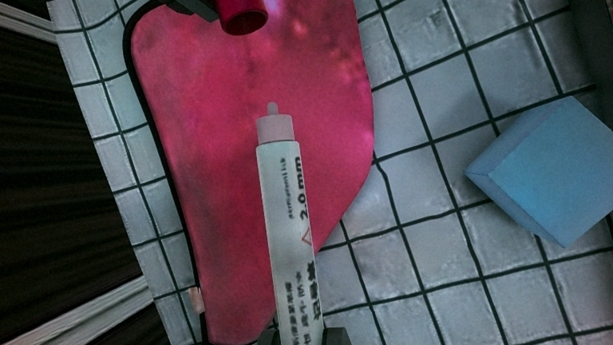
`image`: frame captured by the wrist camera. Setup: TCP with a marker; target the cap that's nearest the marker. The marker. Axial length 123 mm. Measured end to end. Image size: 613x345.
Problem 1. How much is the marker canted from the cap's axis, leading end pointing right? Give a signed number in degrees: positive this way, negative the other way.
10
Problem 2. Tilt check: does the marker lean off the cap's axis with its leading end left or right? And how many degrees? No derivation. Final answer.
10° right
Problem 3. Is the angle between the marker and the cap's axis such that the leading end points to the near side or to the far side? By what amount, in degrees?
2° to the far side
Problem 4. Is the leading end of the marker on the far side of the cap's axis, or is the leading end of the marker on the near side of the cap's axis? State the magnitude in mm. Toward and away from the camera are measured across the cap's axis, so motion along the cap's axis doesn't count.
4.5 mm to the far side
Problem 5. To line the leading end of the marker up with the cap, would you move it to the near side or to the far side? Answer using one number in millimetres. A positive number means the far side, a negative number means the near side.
-4.5
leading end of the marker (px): x=271, y=102
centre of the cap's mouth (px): x=245, y=23
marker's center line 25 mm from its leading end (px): x=281, y=172
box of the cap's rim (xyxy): [225, 11, 265, 34]
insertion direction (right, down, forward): [-0.31, -0.95, 0.01]
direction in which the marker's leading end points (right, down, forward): [-0.14, -0.99, 0.04]
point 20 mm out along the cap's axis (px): x=264, y=79
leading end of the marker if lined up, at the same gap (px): x=270, y=98
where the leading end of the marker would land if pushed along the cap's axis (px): x=248, y=29
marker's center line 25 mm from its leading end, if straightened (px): x=293, y=169
